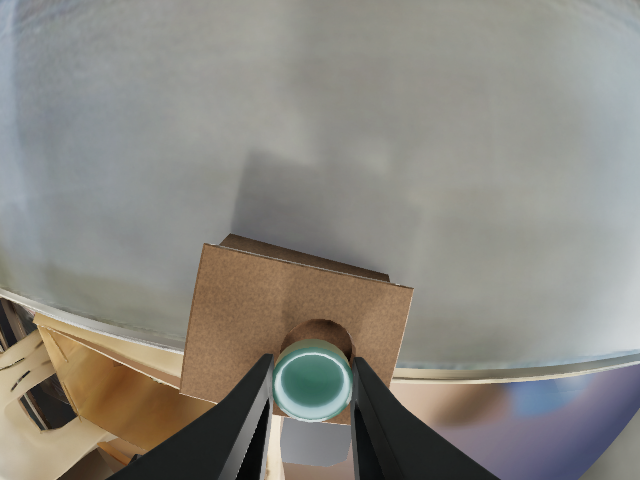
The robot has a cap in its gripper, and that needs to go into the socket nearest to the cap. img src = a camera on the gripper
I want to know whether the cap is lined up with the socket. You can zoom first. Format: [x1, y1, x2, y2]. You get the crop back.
[210, 280, 360, 430]
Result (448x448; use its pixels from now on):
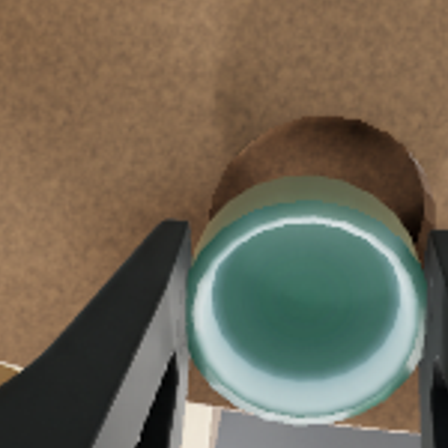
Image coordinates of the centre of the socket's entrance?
(323, 226)
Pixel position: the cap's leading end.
(305, 283)
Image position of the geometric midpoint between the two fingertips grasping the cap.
(307, 265)
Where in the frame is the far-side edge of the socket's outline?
(355, 324)
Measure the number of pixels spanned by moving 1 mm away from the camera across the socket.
7.2
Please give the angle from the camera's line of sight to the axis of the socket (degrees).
19
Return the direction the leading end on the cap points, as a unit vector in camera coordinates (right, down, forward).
[-0.03, 0.05, 1.00]
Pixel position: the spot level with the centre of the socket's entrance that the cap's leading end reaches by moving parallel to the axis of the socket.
(299, 260)
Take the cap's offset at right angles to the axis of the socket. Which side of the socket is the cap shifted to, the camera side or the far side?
The far side, 3.5 mm.
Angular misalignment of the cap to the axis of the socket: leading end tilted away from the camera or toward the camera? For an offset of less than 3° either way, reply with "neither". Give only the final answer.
neither
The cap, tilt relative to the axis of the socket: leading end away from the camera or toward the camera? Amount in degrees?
2° away
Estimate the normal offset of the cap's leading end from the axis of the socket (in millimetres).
5.6
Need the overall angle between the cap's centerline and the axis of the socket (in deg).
5
